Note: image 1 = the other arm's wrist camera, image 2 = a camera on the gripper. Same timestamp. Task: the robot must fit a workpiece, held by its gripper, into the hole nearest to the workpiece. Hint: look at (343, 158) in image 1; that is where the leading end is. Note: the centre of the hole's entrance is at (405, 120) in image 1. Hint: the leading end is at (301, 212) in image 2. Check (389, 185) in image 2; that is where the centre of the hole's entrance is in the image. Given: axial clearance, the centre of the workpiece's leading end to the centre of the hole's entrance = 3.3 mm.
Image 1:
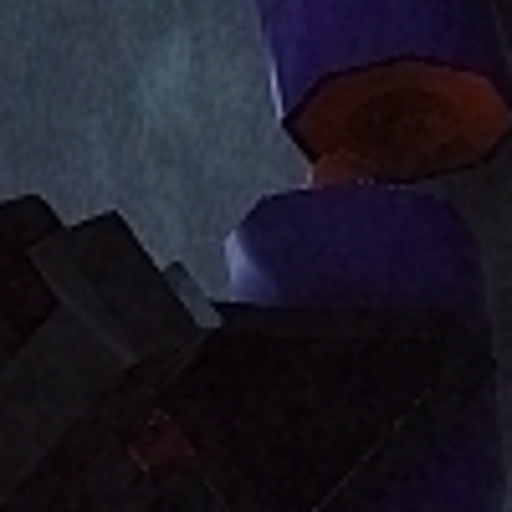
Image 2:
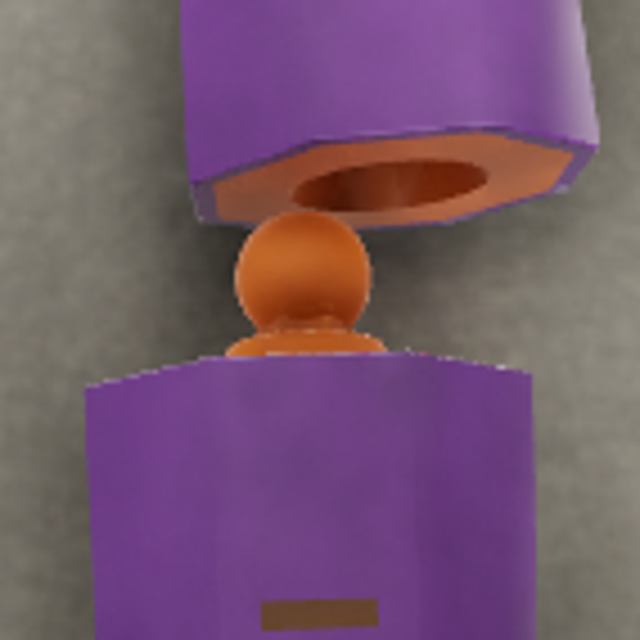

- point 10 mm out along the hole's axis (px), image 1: (419, 174)
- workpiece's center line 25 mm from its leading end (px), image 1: (362, 297)
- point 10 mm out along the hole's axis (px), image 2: (400, 300)
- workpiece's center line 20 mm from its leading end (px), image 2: (309, 456)
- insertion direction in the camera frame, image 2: [-0.09, -0.99, 0.09]
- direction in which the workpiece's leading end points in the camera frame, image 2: [-0.03, -0.99, 0.15]
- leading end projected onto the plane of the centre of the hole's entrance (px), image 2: (297, 173)
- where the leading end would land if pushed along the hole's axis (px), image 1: (338, 140)
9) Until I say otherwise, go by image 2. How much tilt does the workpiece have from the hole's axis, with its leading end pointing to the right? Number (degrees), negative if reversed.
+3
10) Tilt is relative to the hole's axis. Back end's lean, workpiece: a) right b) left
b
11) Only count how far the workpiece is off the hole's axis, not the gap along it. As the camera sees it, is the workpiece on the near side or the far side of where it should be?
the near side
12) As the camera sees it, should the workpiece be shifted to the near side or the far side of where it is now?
the far side
